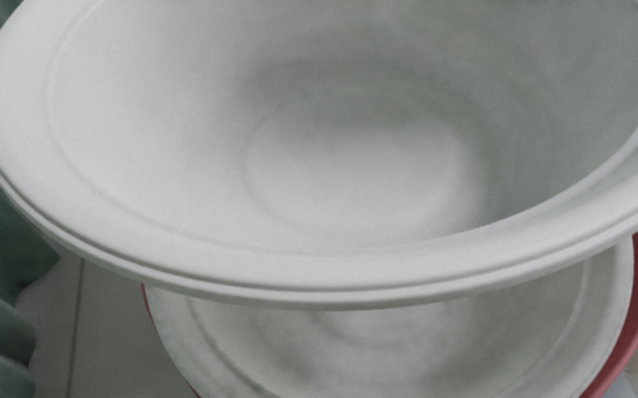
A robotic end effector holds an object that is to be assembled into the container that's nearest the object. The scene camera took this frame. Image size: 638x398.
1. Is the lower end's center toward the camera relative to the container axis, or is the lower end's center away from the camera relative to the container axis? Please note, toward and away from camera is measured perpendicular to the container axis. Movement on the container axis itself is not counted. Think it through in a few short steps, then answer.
Lower end at [351, 154], container at [375, 205]
Gap along the axis ≈ 21.7 mm
Pushed straight in, it lands at [354, 200]
Its miss has a component of 5.3 px away from the camera
Scale that way ≈ 2.88 px/mm
Offset = 5.3 / 2.88 = 1.8 mm
Final answer: Away
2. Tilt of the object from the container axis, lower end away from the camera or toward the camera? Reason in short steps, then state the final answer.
If it were straight, the object would be seen about 39° from end-on
It's seen about 47° from end-on
Its back end leans 47 - 39 = 8° away from the camera, so its lower end points toward the camera
Final answer: Toward
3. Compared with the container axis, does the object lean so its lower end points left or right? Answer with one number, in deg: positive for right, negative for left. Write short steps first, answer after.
Lower end at [351, 154]
30 mm back along its center line: [345, 52]
If it were straight, that would be at [345, 64]
The difference has a component of 0.1 px left
At about 4.72 px/mm, that's 0.1 / 4.72 = 0.0 mm
Its back end leans asin(0.0 / 30) = 0° that way
Final answer: 0
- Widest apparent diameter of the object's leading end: 311 px
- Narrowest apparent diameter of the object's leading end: 216 px
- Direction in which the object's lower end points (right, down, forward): [0.09, 0.67, 0.74]
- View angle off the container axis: 33°
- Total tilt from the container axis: 8°
